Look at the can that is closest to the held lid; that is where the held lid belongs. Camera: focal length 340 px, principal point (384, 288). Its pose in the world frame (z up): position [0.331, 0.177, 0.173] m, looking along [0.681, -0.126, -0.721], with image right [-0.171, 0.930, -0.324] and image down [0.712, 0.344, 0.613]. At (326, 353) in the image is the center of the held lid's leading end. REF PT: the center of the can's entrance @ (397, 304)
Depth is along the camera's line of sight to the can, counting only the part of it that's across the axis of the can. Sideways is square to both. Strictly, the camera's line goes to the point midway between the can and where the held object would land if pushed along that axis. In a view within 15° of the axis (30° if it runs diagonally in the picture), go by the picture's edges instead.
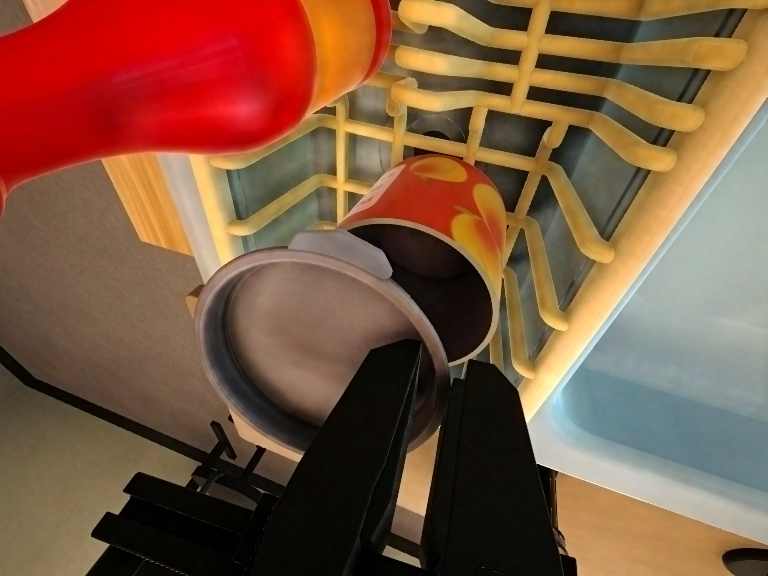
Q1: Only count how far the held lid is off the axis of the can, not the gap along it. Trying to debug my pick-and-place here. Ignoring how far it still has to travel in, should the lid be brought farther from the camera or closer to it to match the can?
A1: Farther
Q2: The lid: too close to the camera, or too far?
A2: Too close
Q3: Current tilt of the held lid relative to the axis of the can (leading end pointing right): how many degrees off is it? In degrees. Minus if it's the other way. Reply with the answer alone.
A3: -1
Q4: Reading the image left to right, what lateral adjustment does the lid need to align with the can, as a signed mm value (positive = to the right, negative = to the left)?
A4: +12 mm
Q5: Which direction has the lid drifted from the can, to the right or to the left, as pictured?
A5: It has drifted to the left.
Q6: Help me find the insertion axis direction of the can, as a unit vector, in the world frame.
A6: [0.00, 0.00, -1.00]
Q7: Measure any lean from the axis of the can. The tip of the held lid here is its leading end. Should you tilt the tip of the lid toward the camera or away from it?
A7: toward
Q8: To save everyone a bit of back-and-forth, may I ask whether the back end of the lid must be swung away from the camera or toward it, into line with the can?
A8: Away
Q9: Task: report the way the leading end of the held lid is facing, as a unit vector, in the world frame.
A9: [0.23, -0.06, -0.97]
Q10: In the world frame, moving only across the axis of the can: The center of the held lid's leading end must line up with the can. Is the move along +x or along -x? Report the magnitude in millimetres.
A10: 3 mm +x
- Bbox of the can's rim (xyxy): [315, 223, 492, 365]
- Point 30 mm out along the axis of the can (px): (364, 377)
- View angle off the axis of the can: 45°
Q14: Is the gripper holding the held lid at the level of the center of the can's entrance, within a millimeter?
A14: No
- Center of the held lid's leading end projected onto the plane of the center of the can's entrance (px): (366, 285)
